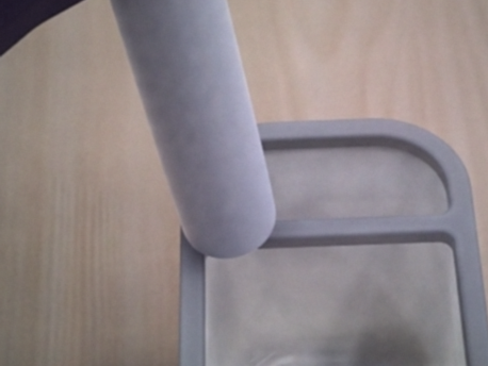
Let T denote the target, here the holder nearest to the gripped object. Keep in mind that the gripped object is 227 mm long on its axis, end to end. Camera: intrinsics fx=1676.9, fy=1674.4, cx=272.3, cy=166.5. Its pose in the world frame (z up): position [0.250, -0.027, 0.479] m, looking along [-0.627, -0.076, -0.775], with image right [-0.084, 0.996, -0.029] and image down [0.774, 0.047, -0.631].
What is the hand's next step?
Swing the gripped object's rear end 6° right and 5° farther from the camera, pivoting on its bottom. Move the gripped object 25.7 mm right and 17.9 mm farther from the camera. Then slide it straight in.
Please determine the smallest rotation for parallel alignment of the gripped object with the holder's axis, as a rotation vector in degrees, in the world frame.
[-5, -5, 0]
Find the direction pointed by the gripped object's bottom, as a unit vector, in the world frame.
[-0.09, 0.09, -0.99]
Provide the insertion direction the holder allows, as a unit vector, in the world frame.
[0.00, 0.00, -1.00]
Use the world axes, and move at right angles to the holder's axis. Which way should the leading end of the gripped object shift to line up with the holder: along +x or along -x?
-x
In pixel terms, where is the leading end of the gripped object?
(229, 221)
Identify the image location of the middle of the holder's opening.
(325, 175)
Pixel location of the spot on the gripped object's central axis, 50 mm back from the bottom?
(198, 108)
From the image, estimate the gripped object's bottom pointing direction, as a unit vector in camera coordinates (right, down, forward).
[0.13, 0.56, 0.82]
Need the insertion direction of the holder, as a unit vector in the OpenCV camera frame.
[0.03, 0.63, 0.78]
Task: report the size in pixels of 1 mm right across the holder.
3.7
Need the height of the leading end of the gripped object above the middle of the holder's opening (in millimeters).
5.0 mm
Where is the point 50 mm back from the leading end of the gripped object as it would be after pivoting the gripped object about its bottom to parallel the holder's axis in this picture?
(219, 93)
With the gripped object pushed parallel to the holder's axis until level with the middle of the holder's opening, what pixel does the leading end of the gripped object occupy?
(230, 232)
